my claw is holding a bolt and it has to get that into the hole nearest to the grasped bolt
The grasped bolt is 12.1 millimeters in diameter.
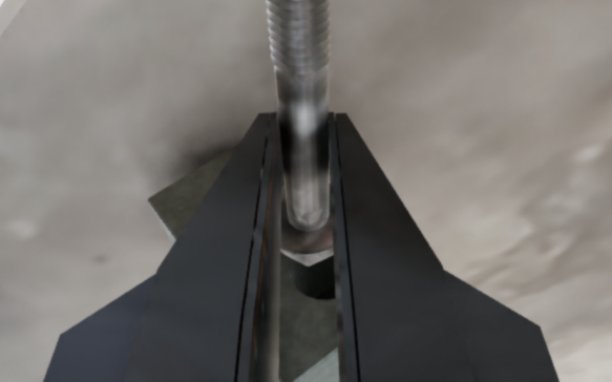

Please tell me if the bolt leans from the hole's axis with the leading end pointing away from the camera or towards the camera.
Away

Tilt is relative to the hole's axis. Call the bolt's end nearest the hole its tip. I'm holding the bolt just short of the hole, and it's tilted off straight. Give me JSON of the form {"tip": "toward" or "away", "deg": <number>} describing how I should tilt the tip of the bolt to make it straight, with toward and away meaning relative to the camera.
{"tip": "toward", "deg": 5}

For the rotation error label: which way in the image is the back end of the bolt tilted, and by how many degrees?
Right, 9°

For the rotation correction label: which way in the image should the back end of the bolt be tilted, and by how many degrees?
Left, 9°

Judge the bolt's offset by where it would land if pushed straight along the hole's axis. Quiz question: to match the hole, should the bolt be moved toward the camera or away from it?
Away from it

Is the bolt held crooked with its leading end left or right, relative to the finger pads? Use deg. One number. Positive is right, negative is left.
-1

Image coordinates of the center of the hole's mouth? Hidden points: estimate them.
(328, 264)

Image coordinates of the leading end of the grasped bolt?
(309, 239)

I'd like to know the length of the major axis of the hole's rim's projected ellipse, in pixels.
81 px

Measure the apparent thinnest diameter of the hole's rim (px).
65 px

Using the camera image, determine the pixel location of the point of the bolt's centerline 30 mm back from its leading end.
(305, 60)

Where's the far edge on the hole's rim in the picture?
(319, 234)

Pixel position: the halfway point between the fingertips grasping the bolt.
(304, 121)

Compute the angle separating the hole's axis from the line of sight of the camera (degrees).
36°

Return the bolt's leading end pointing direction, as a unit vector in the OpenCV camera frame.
[0.01, 0.67, 0.75]

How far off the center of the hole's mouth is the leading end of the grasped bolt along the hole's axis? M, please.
0.0183 m

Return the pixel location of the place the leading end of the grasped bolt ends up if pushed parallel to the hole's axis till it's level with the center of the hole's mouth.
(331, 310)

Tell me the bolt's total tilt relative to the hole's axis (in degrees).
10°
